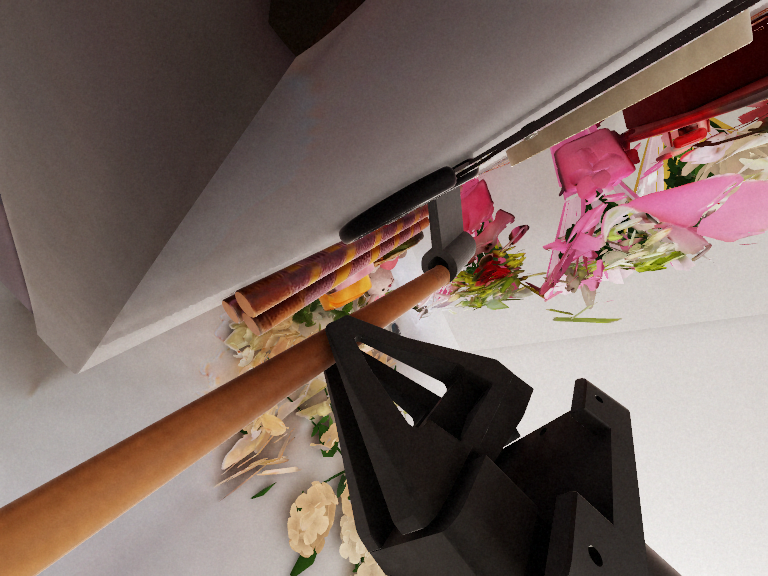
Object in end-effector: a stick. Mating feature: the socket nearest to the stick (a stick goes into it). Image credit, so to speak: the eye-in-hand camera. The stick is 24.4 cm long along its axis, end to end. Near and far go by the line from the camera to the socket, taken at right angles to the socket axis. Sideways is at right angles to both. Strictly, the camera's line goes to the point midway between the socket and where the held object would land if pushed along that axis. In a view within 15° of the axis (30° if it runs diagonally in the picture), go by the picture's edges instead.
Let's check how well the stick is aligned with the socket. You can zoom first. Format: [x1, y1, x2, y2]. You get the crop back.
[380, 250, 480, 350]
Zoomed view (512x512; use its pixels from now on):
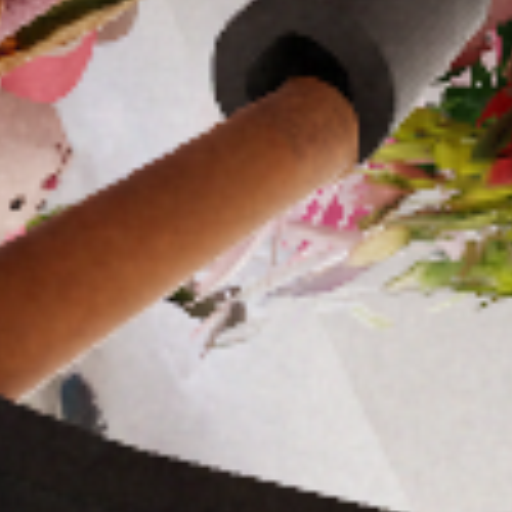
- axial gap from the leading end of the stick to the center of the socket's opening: 8.7 mm
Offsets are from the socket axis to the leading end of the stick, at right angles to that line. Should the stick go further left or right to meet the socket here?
left
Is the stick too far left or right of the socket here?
right
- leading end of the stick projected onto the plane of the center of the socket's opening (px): (331, 109)
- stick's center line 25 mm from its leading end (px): (240, 175)
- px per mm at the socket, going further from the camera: 4.8
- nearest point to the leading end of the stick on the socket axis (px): (279, 108)
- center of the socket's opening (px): (299, 88)
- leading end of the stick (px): (312, 130)
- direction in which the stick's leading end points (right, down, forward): [0.62, -0.32, 0.71]
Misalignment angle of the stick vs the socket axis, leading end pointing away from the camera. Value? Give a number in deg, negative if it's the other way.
3.7
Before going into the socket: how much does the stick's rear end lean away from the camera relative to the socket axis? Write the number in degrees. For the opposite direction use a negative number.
-3.7
